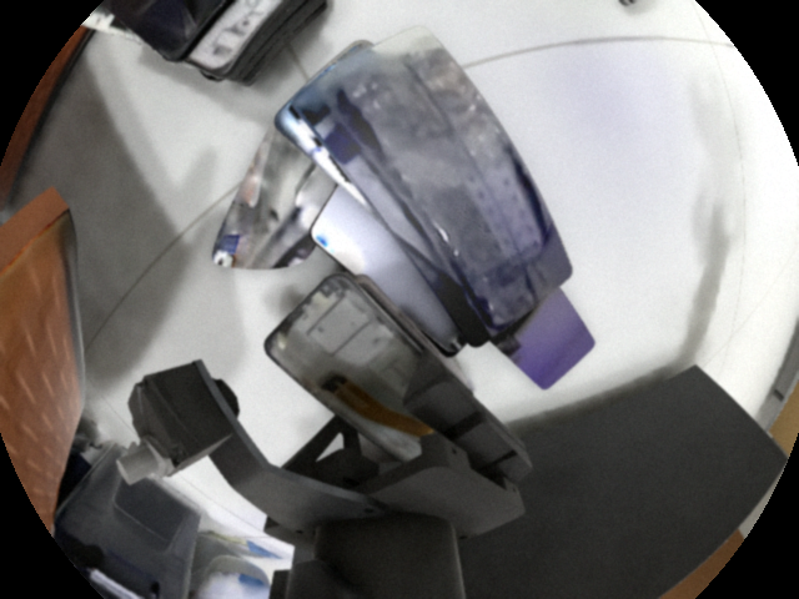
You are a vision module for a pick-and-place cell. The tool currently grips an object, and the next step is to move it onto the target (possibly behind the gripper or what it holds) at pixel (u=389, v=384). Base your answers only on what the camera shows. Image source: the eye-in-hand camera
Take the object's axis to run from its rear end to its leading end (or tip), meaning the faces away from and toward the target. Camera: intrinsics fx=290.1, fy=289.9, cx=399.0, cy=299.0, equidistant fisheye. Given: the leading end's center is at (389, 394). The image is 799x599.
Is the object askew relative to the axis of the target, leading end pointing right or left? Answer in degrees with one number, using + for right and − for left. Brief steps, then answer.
Leading end at (389, 394)
10 mm back along its center line: (388, 404)
If it were straight, that would be at (389, 404)
The difference has a component of 1.0 px left
At about 1.59 px/mm, that's 1.0 / 1.59 = 0.6 mm
Its rear end leans asin(0.6 / 10) = 3° that way, so its leading end points right
=> +3
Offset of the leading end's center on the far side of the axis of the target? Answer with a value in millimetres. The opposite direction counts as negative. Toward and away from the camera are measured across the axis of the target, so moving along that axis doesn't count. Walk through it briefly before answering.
Leading end at (389, 394), target at (389, 384)
Gap along the axis ≈ 15.6 mm
Pushed straight on, it lands at (388, 379)
Its miss has a component of 4.5 px closer to the camera
Scale that way ≈ 1.07 px/mm
Offset = 4.5 / 1.07 = 4.2 mm
=> -4.2
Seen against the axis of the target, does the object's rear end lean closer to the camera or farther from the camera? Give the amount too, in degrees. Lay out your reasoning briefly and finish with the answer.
Leading end at (389, 394)
10 mm back along its center line: (388, 404)
If it were straight, that would be at (389, 404)
The difference has a component of 0.7 px closer to the camera
At about 1.11 px/mm, that's 0.7 / 1.11 = 0.6 mm
Its rear end leans asin(0.6 / 10) = 3° that way, so its leading end points farther from the camera
=> Closer, 3 deg
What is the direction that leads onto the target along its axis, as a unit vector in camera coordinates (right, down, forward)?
[-0.05, -0.40, 0.91]
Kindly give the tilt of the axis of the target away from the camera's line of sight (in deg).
40 deg
